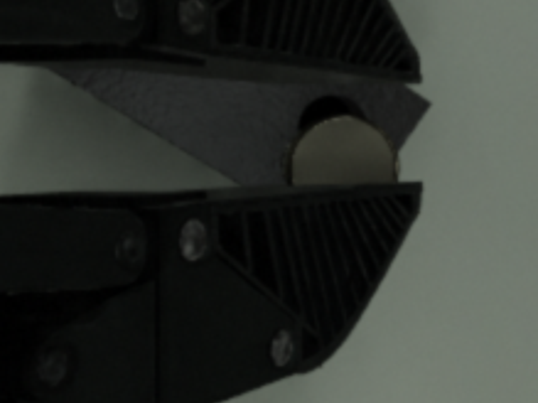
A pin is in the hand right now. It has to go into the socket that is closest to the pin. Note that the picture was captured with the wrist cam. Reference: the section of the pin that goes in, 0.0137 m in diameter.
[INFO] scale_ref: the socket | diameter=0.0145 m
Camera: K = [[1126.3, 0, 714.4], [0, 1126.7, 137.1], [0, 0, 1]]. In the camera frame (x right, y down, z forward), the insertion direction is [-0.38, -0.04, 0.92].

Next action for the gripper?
Swing the pin's rear end 3.3 degrees toward the bottom of the picture, pivoting on its leading end. Shift the pin 4.3 mm right and 7.9 mm toward the top of the picture. Then guide it straight in.
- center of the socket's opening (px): [333, 127]
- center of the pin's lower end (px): [313, 165]
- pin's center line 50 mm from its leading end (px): [336, 167]
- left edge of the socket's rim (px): [298, 128]
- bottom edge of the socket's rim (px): [333, 160]
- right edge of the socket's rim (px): [367, 127]
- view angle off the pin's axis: 4.2 degrees
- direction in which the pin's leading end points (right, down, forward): [-0.40, 0.02, 0.91]

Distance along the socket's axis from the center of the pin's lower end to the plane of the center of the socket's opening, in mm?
Hard to tell from nearly end-on: roughly 0 to 25 mm. A side view would settle it.
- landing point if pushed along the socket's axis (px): [313, 164]
